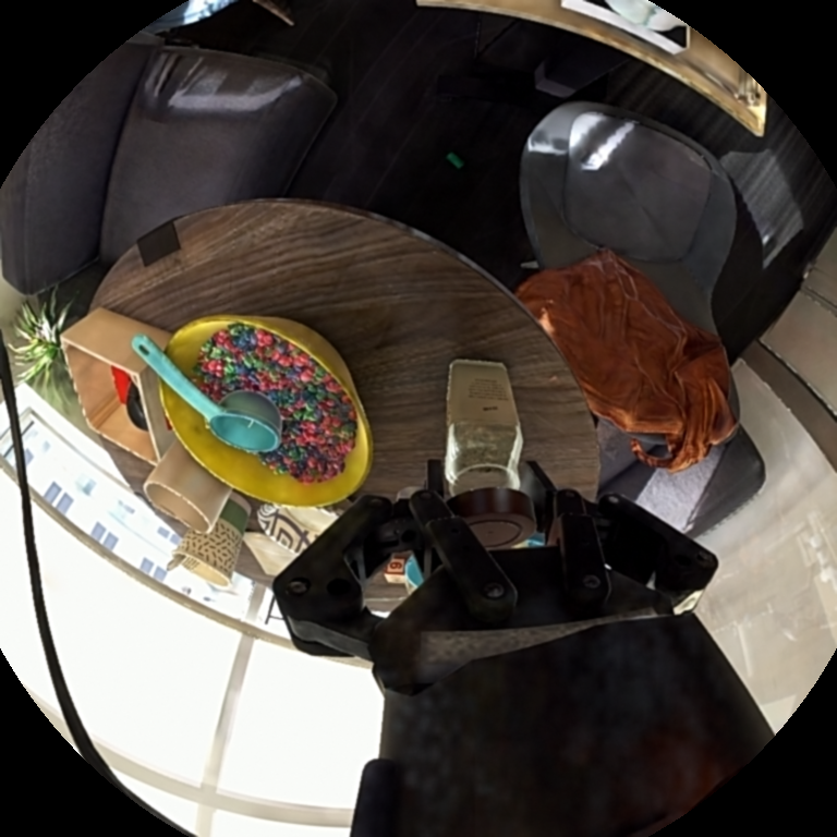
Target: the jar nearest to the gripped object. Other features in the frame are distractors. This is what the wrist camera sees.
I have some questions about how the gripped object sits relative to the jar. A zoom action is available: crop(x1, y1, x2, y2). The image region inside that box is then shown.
crop(380, 410, 550, 580)
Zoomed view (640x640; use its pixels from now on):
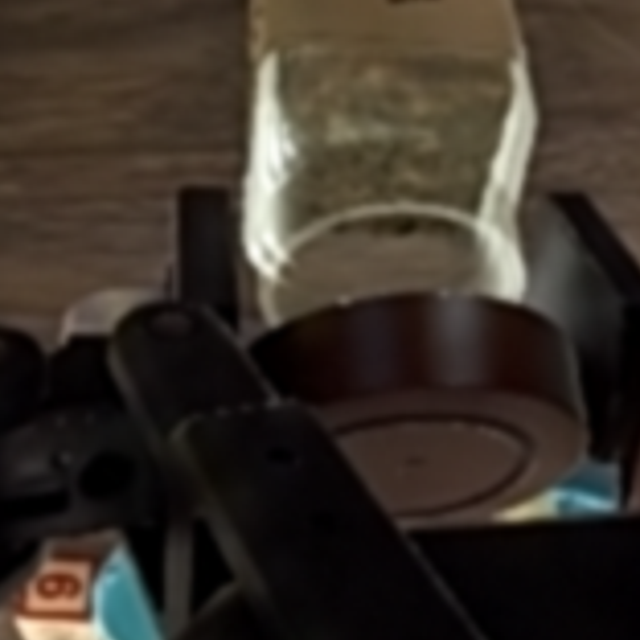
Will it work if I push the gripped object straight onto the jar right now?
Not yet. Swing the gripped object's rear end 6° to the near side, pivoting on its leading end. Move the gripped object 10.2 mm to the far side. Then slide it straight on.
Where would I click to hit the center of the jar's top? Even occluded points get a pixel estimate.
[392, 293]
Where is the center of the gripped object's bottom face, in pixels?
[399, 383]
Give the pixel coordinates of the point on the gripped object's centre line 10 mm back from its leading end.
[405, 454]
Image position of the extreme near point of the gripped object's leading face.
[395, 290]
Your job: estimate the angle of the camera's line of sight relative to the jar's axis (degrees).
52°
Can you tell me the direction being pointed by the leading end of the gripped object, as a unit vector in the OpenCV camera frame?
[0.04, -0.71, 0.70]
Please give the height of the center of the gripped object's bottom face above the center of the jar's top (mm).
22.6 mm
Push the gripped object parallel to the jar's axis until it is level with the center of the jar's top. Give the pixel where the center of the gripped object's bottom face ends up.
[391, 247]
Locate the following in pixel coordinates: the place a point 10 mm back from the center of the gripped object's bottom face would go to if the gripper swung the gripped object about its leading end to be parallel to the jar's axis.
[403, 450]
